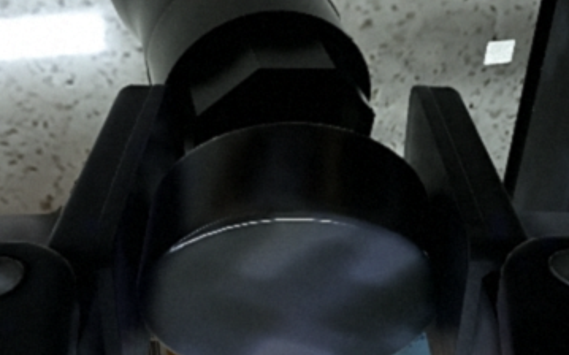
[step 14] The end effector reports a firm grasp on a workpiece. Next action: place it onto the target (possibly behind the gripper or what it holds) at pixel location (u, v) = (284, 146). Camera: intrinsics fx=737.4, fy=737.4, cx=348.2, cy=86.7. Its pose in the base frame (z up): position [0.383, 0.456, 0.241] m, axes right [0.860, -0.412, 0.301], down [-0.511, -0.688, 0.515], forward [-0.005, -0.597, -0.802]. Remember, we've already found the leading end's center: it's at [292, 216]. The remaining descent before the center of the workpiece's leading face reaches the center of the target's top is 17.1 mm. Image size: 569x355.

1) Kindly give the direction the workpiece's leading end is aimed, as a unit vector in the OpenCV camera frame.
[-0.06, -0.66, 0.75]
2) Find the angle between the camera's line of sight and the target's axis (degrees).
39
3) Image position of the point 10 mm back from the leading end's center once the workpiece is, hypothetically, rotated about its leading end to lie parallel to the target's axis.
[314, 277]
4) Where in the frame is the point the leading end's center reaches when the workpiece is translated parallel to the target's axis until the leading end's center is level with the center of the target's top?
[262, 134]
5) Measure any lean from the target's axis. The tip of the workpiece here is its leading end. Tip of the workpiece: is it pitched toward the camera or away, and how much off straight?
Toward, 5°
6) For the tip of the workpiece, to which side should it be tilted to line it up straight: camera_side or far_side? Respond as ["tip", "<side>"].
["tip", "far_side"]
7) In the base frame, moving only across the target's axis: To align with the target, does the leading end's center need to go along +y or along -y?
-y
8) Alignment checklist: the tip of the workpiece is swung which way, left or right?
right
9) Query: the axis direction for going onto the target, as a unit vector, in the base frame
[0.00, 0.00, -1.00]
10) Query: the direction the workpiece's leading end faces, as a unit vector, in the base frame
[0.28, 0.03, -0.96]
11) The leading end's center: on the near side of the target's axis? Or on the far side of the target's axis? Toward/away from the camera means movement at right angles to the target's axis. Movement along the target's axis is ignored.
Near side
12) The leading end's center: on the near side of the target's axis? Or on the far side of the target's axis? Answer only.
Near side
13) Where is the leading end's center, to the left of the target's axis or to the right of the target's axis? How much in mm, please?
2.3 mm left
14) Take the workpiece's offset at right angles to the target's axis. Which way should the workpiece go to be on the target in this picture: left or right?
right
